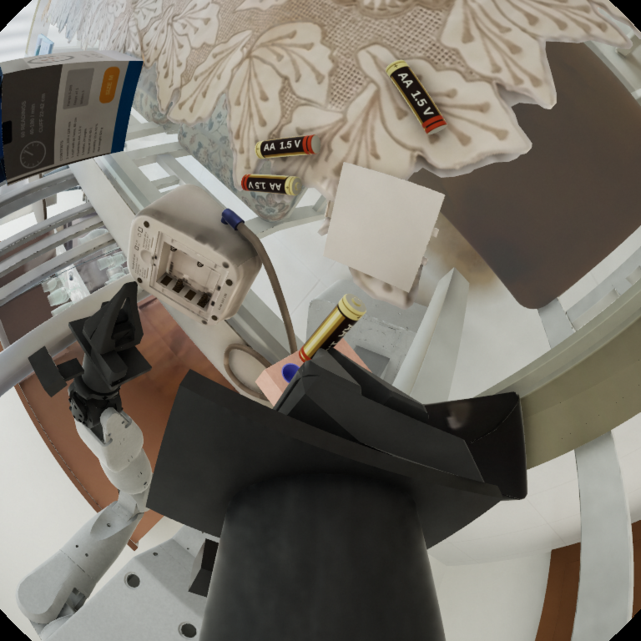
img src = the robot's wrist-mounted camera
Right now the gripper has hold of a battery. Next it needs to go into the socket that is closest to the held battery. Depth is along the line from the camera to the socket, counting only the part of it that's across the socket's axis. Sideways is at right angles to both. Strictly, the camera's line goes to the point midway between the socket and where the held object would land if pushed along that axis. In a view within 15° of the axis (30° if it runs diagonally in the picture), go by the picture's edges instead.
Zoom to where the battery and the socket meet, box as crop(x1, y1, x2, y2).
crop(260, 300, 380, 420)
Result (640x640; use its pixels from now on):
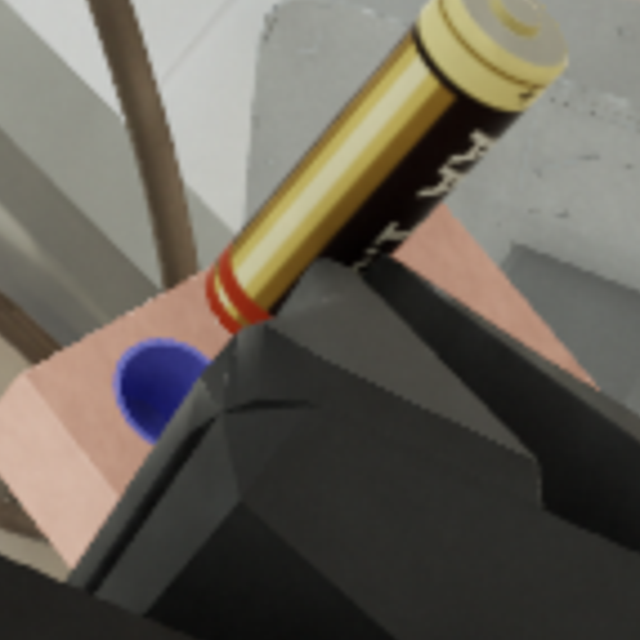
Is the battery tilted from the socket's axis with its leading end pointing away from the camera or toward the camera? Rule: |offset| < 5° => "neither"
Toward
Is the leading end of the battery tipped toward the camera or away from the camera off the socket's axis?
Toward
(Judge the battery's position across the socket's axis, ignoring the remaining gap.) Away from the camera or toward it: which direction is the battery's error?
Toward the camera.
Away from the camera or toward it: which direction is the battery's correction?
Away from the camera.
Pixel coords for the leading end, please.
[256, 309]
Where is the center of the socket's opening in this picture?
[174, 396]
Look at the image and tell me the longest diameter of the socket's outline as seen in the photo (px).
118 px
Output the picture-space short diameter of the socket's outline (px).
92 px
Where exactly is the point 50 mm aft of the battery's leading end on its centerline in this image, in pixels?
[520, 8]
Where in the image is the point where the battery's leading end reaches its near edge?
[227, 339]
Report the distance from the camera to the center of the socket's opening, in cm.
20.7 cm
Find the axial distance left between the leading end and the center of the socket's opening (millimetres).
30 mm
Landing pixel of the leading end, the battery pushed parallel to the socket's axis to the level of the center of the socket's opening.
[147, 423]
